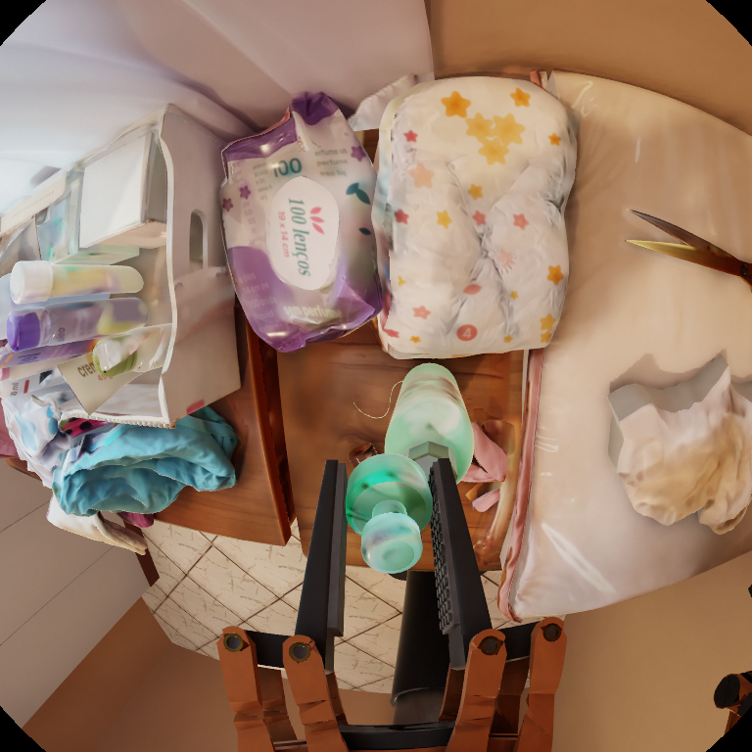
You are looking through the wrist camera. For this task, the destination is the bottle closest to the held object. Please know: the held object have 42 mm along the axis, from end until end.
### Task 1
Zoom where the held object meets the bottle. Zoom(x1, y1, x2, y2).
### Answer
zoom(240, 390, 460, 610)
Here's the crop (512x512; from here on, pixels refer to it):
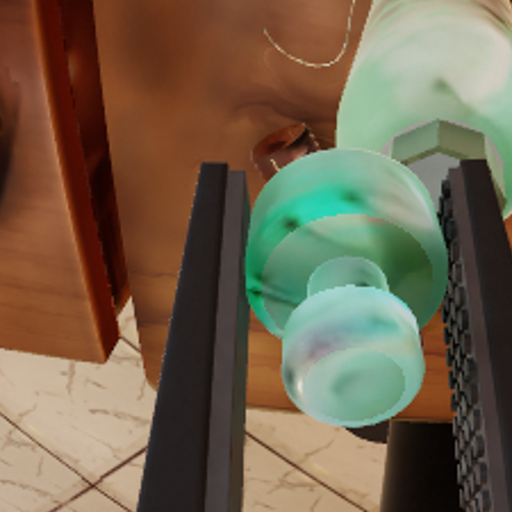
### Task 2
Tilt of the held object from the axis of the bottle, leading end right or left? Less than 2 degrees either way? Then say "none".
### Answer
left
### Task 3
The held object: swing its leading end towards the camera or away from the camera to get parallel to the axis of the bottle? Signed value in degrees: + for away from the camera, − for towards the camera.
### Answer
-1
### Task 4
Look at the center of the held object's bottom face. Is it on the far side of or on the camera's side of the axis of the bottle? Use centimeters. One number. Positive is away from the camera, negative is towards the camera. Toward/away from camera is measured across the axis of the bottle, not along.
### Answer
-0.7
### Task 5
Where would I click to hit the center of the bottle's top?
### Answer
(439, 205)
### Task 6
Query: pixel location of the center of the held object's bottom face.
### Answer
(343, 230)
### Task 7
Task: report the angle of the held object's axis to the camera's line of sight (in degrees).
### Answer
31 degrees
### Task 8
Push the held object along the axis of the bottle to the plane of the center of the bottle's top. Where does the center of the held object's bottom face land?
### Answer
(358, 166)
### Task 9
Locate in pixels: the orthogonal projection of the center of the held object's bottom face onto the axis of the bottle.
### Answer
(438, 274)
